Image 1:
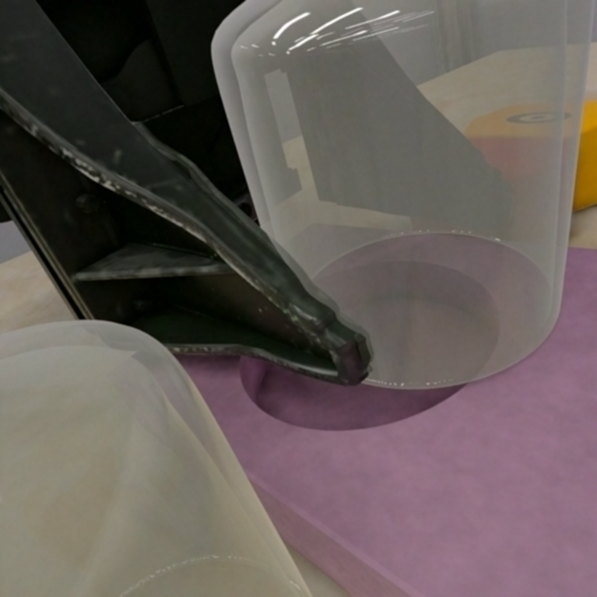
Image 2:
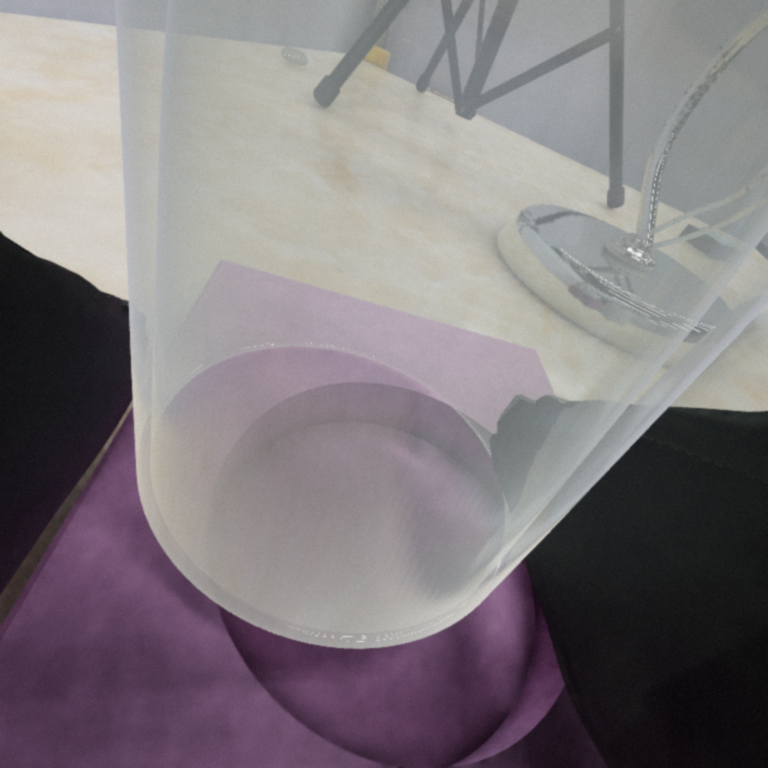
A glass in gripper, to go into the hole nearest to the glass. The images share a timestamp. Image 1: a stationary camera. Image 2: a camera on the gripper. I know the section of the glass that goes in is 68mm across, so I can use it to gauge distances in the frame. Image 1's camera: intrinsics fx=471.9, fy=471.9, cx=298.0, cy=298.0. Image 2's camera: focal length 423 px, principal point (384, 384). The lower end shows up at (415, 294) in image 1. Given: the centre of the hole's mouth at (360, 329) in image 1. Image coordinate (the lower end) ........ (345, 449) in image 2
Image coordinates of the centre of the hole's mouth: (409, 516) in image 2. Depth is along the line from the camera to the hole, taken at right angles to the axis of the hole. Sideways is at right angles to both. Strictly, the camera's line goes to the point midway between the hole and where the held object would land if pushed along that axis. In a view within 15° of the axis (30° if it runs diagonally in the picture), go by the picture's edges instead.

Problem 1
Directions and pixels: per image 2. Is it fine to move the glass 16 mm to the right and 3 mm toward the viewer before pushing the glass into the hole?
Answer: Not yet. Swing the glass's back end 3° to the right and 5° toward the viewer, pivoting on its lower end. Then make that move, and slide it straight in.
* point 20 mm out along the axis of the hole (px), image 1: (341, 266)
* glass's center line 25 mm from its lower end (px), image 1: (406, 210)
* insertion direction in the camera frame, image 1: [0.30, 0.81, 0.50]
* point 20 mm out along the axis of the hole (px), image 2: (455, 453)
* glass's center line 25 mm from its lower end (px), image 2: (387, 340)
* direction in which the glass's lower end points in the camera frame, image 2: [-0.31, 0.76, 0.57]
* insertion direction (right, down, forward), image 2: [-0.32, 0.69, 0.65]
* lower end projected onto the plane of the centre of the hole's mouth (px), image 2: (340, 461)
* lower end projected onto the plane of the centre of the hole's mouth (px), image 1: (417, 306)
